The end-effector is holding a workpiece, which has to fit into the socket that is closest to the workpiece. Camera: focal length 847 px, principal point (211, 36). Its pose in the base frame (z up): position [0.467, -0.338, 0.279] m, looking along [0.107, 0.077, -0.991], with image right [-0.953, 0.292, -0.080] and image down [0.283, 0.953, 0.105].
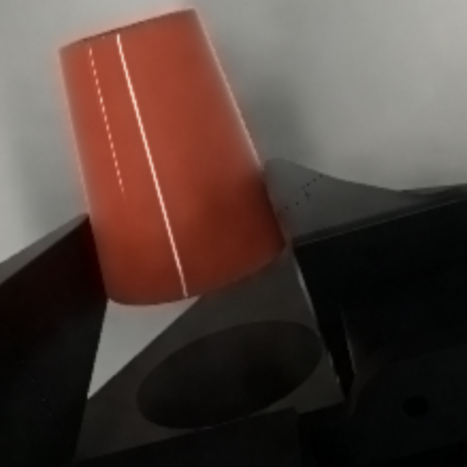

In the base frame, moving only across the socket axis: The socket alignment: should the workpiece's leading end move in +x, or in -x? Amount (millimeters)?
0.0 mm
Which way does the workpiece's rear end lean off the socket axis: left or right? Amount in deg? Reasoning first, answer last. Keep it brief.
Leading end at (197, 262)
50 mm back along its center line: (130, 40)
If it were straight, that would be at (128, 41)
The difference has a component of 2.3 px right
At about 4.74 px/mm, that's 2.3 / 4.74 = 0.5 mm
Its rear end leans asin(0.5 / 50) = 1° that way, so its leading end points left
Final answer: 1° right
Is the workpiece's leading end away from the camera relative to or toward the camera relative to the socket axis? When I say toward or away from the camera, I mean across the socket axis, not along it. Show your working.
Leading end at (197, 262), socket at (229, 369)
Gap along the axis ≈ 23.7 mm
Pushed straight in, it lands at (229, 363)
Its miss has a component of 4.9 px away from the camera
Scale that way ≈ 2.09 px/mm
Offset = 4.9 / 2.09 = 2.3 mm
Final answer: Away
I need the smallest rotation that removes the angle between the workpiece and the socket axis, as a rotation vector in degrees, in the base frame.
[-1, 0, 0]
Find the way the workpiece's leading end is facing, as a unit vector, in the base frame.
[0.01, 1.00, 0.02]
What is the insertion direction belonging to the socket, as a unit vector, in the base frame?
[0.00, 1.00, 0.00]
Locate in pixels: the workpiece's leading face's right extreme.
(287, 233)
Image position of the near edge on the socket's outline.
(243, 417)
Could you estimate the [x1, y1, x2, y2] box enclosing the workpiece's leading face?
[106, 225, 289, 306]
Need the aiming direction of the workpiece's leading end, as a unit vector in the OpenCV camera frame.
[0.28, 0.96, 0.06]
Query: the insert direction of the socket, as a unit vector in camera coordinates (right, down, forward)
[0.29, 0.95, 0.08]
